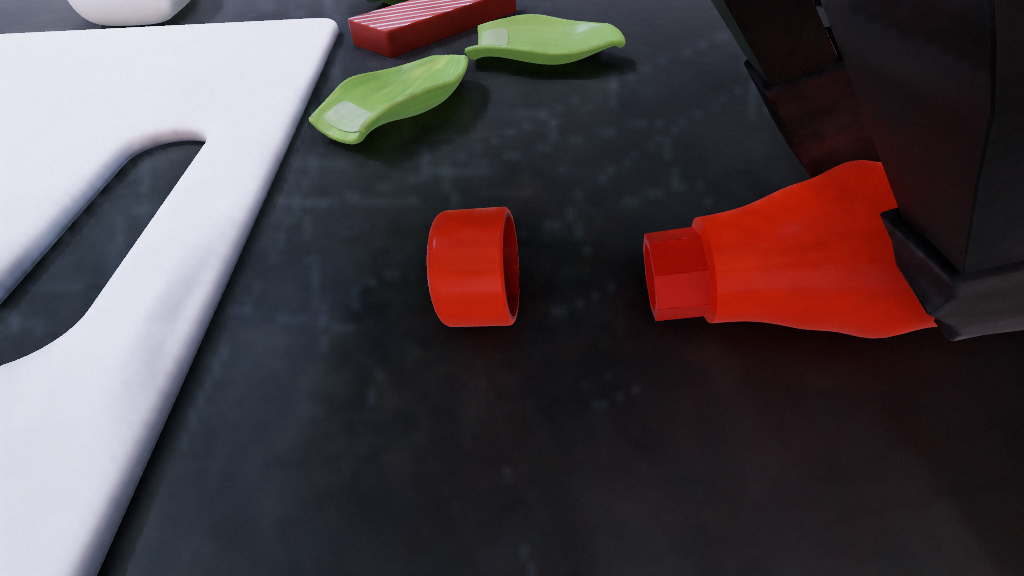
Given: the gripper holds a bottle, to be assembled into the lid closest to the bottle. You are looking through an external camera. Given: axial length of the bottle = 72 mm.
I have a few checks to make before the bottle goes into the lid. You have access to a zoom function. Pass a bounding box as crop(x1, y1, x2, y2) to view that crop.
crop(300, 76, 800, 576)
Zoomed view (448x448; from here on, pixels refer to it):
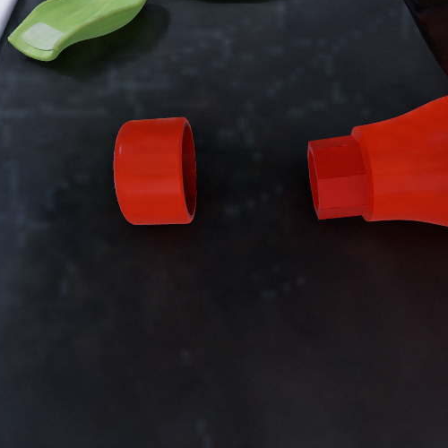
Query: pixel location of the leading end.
(313, 180)
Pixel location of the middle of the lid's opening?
(189, 170)
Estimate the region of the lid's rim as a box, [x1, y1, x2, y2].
[182, 124, 195, 214]
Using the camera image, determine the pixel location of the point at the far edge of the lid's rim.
(195, 170)
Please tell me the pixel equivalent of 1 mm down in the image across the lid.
5.2
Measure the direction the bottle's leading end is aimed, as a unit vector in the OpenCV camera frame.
[-0.97, 0.13, 0.20]
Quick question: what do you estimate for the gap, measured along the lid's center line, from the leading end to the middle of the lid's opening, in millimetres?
23.9
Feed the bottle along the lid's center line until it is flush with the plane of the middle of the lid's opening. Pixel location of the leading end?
(195, 185)
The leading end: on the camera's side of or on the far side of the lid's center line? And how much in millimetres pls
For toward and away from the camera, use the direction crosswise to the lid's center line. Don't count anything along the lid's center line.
7.4 mm to the far side
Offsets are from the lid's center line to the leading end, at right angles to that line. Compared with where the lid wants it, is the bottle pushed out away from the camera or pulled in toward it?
Pushed out
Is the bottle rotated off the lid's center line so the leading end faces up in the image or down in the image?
down
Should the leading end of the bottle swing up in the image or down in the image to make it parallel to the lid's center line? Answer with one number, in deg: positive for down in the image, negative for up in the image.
-5
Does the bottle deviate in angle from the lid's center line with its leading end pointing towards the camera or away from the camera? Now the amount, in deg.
3° away
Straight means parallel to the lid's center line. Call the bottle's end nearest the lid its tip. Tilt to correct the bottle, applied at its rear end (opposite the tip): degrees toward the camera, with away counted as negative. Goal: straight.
-3°
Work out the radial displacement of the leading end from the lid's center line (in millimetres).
8.0
